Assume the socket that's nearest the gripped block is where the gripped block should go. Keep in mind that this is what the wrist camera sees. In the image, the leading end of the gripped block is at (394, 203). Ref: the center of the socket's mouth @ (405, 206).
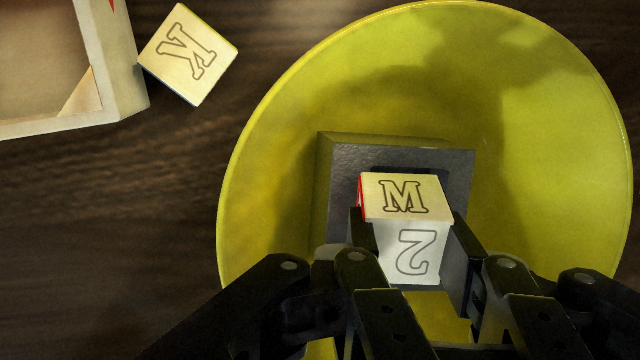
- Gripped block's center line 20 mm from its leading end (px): (400, 234)
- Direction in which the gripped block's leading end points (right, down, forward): [0.02, -0.51, 0.86]
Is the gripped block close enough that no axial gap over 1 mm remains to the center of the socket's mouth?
No
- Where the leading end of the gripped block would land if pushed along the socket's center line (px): (383, 195)
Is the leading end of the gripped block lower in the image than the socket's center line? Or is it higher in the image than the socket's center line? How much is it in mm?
5.6 mm higher
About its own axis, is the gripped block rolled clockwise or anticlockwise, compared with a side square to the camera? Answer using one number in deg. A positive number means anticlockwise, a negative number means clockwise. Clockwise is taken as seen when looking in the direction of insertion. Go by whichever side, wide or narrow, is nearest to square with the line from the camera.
-17
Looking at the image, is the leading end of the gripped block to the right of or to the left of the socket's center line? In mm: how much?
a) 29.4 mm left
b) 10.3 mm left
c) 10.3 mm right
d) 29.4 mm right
b
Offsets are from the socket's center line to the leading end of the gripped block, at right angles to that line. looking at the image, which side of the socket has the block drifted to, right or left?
left
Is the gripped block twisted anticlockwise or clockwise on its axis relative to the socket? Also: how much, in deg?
5° anticlockwise
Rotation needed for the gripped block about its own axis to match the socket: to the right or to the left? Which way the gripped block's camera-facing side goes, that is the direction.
Right
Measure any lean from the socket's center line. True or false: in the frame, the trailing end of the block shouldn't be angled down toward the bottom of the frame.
True
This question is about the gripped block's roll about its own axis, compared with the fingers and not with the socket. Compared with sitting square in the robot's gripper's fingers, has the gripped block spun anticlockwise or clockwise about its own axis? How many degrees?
1° anticlockwise
